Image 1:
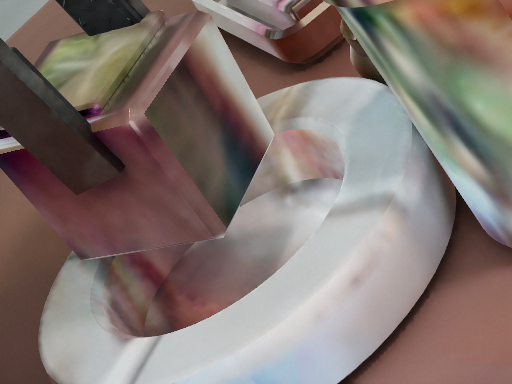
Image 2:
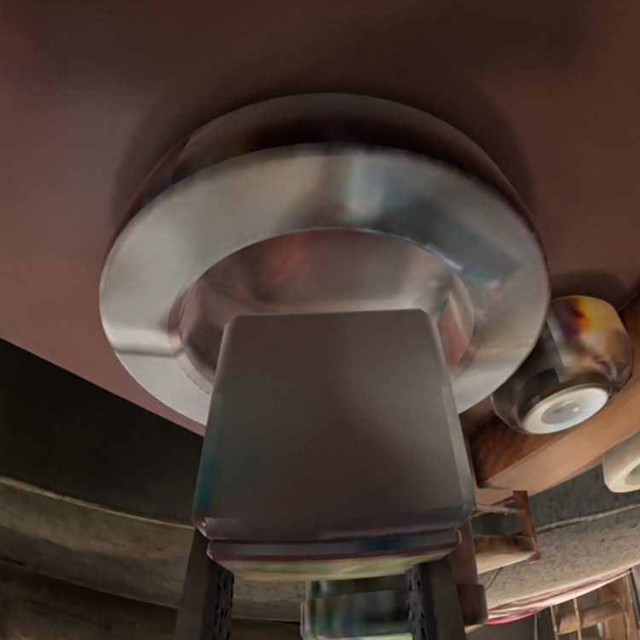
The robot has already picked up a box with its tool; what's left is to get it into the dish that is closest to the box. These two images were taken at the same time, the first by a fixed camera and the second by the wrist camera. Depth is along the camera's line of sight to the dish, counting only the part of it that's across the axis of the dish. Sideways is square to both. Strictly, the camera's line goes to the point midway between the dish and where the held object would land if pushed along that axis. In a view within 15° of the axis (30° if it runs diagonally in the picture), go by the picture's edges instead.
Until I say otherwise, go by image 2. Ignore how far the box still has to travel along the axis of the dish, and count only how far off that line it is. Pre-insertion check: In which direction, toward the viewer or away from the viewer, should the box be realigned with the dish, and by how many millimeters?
Away from the viewer, 8.1 mm

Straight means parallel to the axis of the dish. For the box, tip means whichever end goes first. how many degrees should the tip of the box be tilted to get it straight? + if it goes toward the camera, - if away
-5°

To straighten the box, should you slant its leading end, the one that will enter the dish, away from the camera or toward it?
away
